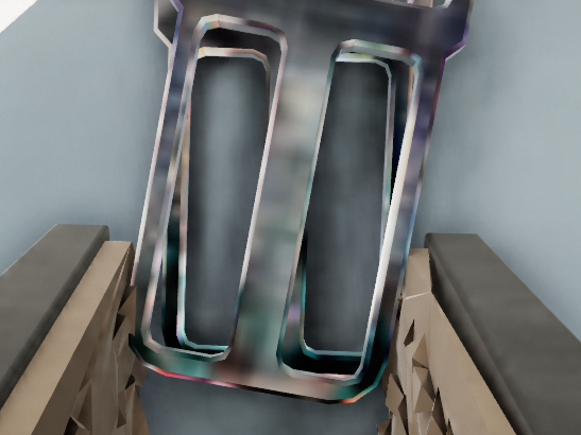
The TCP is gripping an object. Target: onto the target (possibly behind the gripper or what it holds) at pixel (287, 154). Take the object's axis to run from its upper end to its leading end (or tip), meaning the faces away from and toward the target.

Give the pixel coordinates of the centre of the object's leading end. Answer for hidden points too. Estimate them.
[292, 148]
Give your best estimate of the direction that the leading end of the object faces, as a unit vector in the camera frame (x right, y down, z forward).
[-0.02, -0.03, 1.00]
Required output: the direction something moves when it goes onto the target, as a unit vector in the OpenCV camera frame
[0.00, -0.12, 0.99]
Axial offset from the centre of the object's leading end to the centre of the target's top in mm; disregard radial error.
Hard to tell when looking along the axis: about 2 to 13 mm. A look from the side would help.
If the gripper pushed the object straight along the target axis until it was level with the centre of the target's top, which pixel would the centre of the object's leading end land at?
[291, 151]
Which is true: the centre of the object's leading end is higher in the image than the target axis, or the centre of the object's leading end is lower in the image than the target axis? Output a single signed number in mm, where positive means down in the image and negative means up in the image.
0
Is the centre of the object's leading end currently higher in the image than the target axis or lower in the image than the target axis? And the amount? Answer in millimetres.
0 mm
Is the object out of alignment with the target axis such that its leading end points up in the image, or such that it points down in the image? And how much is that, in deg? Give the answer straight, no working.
down, 5 degrees
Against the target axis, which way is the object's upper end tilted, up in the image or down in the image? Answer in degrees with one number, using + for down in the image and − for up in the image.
-5
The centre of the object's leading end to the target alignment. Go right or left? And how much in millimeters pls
0 mm
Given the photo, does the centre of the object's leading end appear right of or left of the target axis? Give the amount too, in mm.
0 mm
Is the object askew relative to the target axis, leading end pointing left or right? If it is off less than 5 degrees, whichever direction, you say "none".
none
